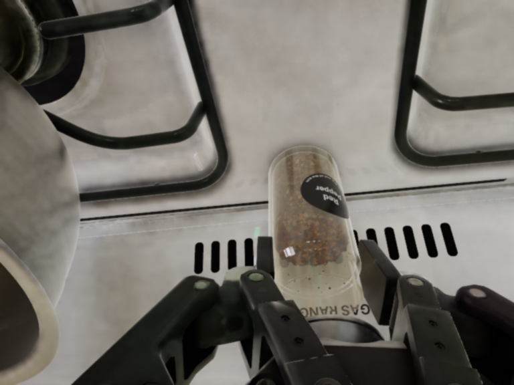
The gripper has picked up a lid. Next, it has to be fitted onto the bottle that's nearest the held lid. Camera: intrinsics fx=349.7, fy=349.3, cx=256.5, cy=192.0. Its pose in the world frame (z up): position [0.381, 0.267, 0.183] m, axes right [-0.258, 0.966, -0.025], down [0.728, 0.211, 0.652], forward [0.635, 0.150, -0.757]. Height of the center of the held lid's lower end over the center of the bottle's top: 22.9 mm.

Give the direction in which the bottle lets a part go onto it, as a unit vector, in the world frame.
[0.00, 0.00, -1.00]

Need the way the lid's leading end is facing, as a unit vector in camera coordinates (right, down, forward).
[0.02, -0.52, 0.85]

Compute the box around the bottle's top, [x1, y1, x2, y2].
[273, 273, 363, 323]

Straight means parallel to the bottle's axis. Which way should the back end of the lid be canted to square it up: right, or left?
It should be canted left.

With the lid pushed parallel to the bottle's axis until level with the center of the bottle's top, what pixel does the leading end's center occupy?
(318, 300)

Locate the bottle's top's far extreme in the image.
(320, 323)

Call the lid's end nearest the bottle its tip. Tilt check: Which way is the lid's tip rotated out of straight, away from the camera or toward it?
The tip is rotated 9° away from the camera.

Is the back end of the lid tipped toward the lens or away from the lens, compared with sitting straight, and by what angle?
Toward the lens, 9°

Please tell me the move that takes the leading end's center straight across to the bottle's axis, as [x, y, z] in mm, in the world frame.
[0.1, -0.2, 0.0]

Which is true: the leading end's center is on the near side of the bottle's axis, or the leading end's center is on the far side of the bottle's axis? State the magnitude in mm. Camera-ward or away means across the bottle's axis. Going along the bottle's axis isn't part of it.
0.0 mm

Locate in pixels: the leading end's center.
(325, 353)

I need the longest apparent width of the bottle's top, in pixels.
91

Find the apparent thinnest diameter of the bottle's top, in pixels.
50

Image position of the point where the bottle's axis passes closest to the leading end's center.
(324, 353)
